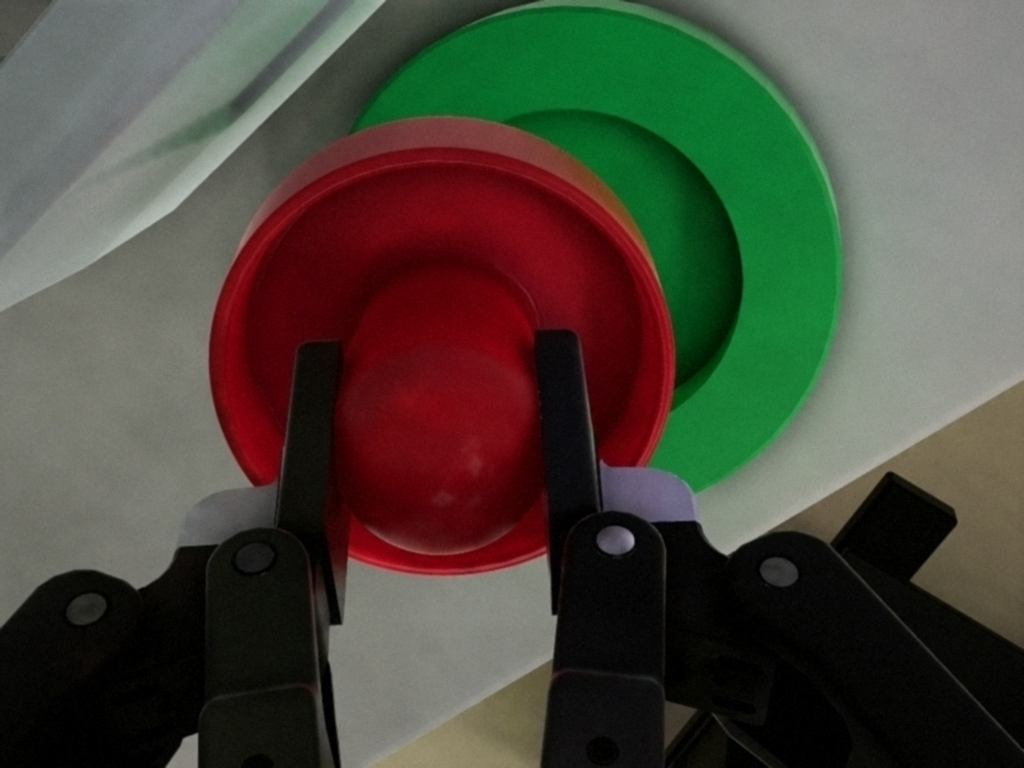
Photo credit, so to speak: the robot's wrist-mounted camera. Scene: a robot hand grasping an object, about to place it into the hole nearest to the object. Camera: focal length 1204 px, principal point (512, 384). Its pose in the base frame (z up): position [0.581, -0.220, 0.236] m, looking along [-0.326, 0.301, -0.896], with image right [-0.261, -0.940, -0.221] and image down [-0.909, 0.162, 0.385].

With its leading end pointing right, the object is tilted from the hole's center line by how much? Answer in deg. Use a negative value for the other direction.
-15

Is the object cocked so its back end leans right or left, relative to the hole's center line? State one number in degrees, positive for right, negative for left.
15

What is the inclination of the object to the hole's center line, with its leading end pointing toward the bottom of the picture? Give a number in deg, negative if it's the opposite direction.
-1

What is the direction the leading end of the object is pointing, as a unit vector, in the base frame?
[0.08, 0.24, -0.97]

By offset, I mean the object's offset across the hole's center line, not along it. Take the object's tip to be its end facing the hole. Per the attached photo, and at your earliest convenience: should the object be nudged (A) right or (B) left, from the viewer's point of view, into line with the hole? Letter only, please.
A

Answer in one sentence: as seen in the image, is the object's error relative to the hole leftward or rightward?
Its error is leftward.

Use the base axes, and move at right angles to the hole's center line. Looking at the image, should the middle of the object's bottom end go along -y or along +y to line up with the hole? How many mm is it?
-y, 6 mm

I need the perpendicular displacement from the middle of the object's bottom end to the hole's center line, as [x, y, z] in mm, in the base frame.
[-14.5, -5.7, 0.0]

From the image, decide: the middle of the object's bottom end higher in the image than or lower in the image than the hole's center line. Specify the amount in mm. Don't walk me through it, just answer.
Higher, 12 mm

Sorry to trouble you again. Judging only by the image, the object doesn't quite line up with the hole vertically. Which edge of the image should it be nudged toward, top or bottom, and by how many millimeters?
Bottom, 12 mm
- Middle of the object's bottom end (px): (445, 331)
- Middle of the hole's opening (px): (568, 281)
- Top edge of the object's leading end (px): (440, 114)
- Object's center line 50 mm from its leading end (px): (439, 467)
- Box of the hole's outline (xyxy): [404, 108, 742, 436]
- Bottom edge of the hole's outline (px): (565, 436)
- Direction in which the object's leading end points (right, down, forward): [-0.03, -0.41, 0.91]
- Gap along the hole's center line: 68 mm
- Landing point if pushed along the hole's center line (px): (528, 225)
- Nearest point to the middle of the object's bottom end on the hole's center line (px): (498, 402)
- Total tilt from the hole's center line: 15 deg
